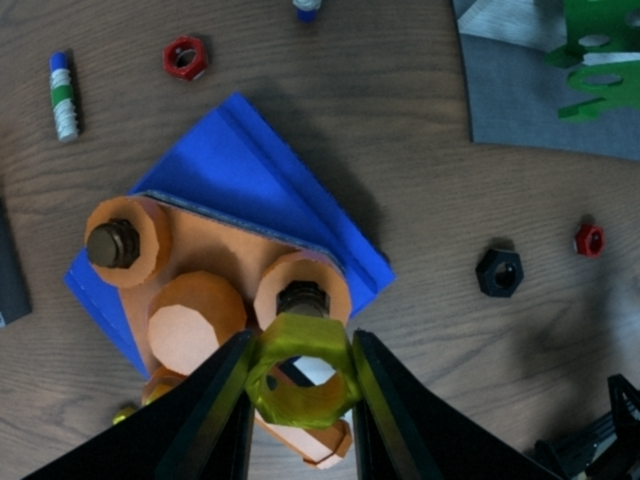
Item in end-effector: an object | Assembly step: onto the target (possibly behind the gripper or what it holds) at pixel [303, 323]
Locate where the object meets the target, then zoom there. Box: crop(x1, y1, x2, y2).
crop(170, 290, 350, 470)
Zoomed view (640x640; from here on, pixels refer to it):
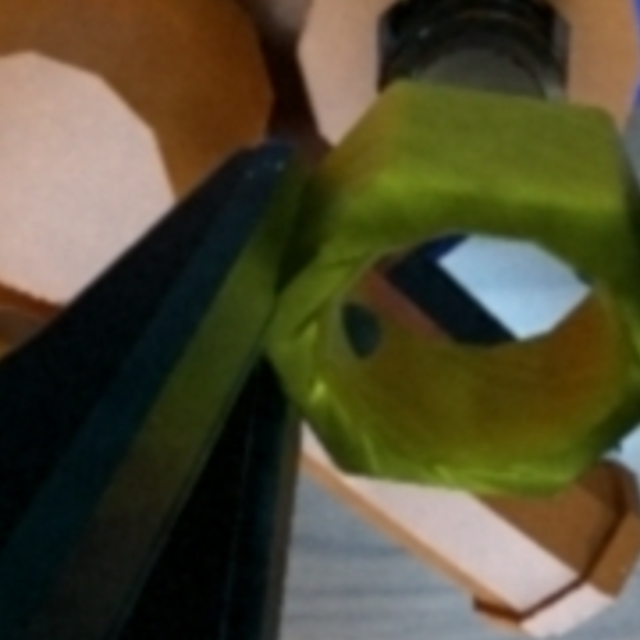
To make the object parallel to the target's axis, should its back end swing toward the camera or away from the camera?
toward
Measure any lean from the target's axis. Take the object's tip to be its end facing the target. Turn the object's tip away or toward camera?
away
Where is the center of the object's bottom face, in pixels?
(475, 243)
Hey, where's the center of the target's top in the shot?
(475, 120)
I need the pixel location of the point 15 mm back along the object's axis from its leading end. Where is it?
(472, 351)
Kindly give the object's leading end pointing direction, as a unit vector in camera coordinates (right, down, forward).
[-0.03, -0.23, 0.97]
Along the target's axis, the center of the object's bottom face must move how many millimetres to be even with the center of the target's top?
28.1 mm
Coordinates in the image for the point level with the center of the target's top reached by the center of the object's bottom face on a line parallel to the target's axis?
(473, 120)
